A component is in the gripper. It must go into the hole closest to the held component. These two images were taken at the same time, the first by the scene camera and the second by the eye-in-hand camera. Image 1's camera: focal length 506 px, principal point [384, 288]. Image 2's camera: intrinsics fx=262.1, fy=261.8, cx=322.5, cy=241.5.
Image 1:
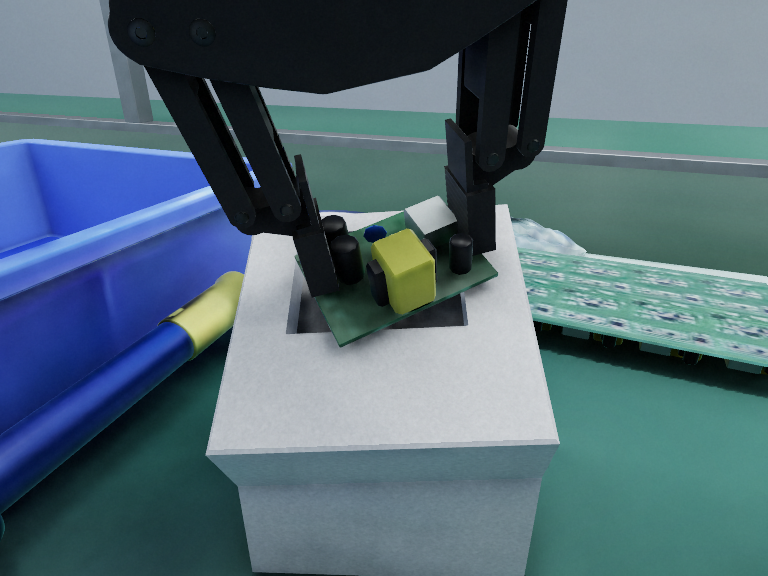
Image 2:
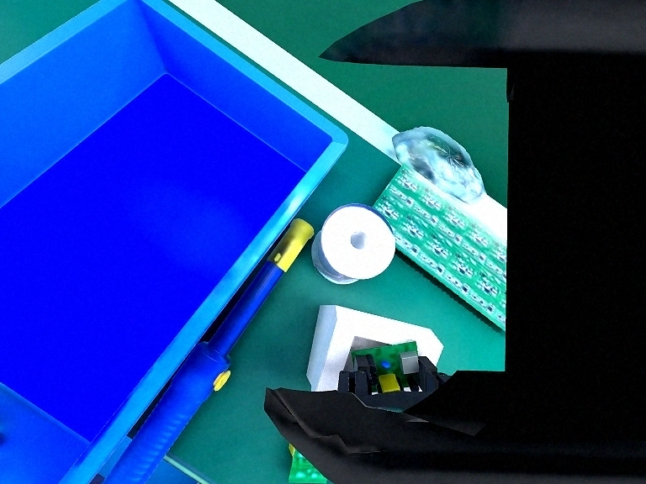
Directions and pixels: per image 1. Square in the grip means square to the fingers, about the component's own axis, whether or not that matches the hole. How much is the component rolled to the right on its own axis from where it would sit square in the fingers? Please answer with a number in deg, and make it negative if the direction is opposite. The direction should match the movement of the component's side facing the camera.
11.4
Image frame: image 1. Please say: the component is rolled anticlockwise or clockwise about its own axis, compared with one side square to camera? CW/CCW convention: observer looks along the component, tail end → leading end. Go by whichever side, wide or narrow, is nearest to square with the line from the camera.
Anticlockwise
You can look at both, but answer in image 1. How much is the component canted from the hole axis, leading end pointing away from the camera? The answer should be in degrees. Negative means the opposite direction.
-0.9
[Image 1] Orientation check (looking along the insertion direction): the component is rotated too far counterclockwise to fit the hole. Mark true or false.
True
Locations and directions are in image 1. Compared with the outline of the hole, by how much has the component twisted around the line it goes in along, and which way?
Anticlockwise, 25.4°.
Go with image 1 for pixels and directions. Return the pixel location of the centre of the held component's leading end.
[392, 267]
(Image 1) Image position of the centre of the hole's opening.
[376, 275]
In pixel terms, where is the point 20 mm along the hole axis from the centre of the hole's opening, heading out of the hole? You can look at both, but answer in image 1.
[369, 227]
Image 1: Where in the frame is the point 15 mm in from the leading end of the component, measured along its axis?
[387, 230]
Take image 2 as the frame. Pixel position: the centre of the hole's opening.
[379, 365]
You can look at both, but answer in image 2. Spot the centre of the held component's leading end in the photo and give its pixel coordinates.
[386, 367]
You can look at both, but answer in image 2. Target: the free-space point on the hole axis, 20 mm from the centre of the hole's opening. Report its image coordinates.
[385, 384]
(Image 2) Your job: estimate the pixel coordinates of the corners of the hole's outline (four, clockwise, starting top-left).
[354, 335], [418, 351], [402, 393], [340, 378]
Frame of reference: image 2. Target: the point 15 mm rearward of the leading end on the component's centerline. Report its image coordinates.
[391, 382]
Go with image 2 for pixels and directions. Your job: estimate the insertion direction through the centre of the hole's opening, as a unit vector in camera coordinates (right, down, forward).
[0.00, -0.20, 0.98]
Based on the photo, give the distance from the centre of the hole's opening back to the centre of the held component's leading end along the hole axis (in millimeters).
2.5 mm
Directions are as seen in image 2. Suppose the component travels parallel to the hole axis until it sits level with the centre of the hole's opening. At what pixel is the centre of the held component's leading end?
[385, 365]
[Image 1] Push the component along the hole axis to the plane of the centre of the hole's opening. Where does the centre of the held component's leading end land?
[393, 272]
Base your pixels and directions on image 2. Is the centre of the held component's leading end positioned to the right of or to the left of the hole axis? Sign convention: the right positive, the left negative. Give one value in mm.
4.6
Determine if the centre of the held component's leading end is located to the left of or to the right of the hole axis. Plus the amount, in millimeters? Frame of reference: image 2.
Right, 4.6 mm
